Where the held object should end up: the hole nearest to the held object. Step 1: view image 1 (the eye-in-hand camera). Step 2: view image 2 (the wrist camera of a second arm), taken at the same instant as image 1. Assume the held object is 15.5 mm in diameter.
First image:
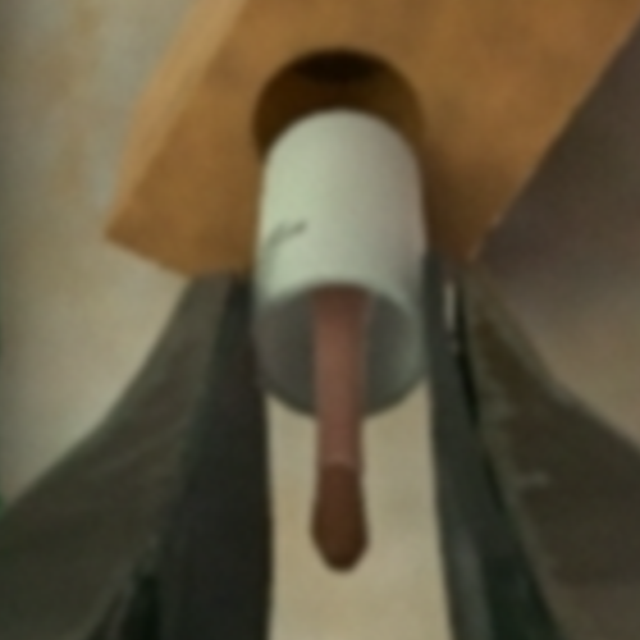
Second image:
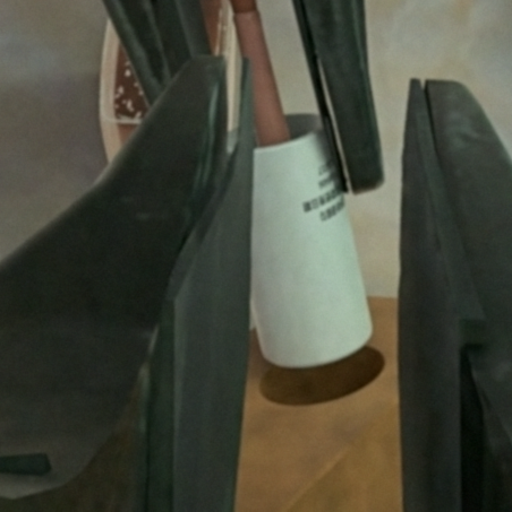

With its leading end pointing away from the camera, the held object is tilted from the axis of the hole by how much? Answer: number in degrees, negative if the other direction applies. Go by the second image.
0

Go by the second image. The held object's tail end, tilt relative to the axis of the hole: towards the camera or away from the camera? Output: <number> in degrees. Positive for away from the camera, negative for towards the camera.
0

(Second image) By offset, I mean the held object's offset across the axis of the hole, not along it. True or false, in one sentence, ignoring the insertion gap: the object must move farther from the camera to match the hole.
False, it must not move farther from the camera.
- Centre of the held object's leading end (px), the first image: (341, 177)
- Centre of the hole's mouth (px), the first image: (338, 127)
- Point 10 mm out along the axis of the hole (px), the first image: (338, 172)
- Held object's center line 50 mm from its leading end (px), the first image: (339, 490)
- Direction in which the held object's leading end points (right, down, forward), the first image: [-0.06, -0.47, 0.88]
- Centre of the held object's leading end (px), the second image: (318, 344)
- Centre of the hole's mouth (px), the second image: (322, 373)
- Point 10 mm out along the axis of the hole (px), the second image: (306, 306)
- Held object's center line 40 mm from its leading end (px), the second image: (257, 69)
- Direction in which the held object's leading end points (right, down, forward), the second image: [0.20, 0.96, 0.19]
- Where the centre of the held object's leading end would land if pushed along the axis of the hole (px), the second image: (321, 359)
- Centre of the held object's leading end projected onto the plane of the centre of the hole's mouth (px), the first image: (341, 167)

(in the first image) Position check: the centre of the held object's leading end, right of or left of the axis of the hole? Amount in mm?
Right, 0.3 mm

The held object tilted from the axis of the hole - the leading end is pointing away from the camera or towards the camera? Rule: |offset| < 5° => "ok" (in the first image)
ok

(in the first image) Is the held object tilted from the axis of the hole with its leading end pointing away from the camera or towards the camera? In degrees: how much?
Towards, 1°
